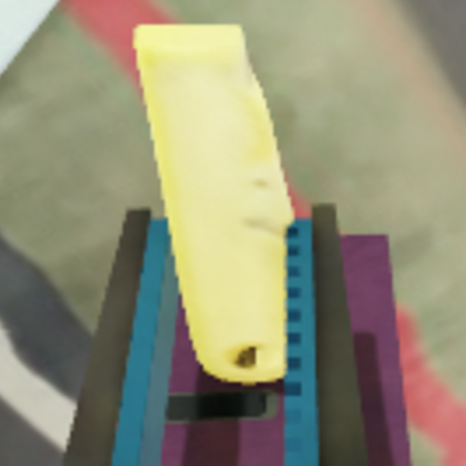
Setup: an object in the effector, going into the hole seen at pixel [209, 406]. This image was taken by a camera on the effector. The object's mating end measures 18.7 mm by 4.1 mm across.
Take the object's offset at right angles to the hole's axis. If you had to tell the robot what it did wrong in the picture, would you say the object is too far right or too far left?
I'd say it's too far right.

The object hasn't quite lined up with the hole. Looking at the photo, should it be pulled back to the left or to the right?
It should be pulled back to the left.

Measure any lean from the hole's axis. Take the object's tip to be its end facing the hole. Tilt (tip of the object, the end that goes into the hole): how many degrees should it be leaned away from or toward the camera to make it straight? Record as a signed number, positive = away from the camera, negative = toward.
-20°

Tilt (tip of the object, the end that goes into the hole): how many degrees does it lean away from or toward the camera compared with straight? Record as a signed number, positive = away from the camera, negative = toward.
20°

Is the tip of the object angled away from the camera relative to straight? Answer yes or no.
yes

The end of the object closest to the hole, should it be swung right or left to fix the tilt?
It should be swung left.

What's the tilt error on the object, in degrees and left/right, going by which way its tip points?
2° right

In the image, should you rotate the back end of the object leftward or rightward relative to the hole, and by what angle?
Rightward, 2°
